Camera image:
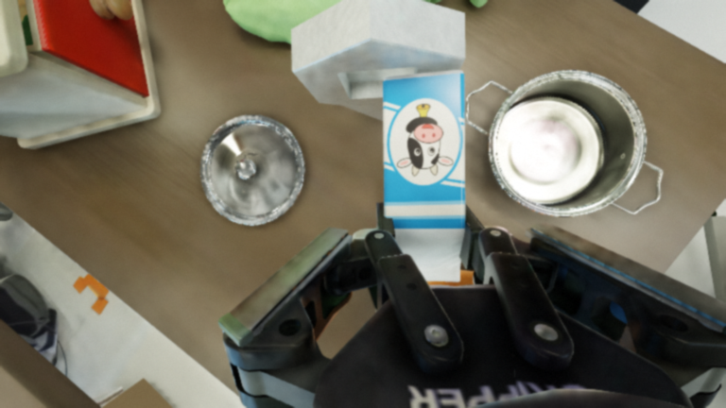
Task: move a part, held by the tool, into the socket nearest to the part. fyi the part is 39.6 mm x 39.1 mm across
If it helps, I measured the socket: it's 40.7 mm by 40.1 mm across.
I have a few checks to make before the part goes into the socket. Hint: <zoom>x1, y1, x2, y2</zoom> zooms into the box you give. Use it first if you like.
<zoom>230, 40, 520, 330</zoom>
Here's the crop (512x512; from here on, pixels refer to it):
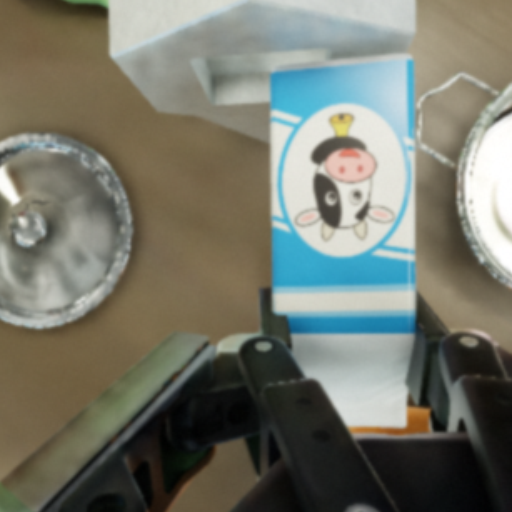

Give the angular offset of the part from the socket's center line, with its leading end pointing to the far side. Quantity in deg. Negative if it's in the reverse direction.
+1

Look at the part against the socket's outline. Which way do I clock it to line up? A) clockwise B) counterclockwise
A

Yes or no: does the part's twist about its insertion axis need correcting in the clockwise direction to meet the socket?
Yes

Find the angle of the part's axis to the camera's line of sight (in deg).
69 degrees

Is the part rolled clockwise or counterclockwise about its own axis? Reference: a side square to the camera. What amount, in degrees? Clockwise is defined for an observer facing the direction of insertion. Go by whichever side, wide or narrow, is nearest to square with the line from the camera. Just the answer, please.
0 degrees

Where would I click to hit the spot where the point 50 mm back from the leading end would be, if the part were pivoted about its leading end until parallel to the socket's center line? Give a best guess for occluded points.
(341, 244)

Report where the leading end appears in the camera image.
(339, 83)

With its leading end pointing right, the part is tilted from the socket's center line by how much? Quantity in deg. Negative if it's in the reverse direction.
0

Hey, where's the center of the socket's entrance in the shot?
(263, 80)

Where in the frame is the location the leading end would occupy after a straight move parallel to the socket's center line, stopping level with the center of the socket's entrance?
(339, 74)

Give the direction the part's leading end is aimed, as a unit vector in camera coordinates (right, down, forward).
[-0.01, -1.00, 0.00]

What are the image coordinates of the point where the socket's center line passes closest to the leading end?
(263, 89)

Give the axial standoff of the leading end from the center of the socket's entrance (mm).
2.8 mm

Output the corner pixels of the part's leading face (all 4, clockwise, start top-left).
(269, 63), (413, 49), (397, 100), (283, 109)

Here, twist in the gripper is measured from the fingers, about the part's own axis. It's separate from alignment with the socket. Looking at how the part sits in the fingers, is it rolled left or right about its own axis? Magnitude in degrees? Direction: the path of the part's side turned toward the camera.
Left, 10 degrees

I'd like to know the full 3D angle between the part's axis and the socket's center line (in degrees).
1 degree
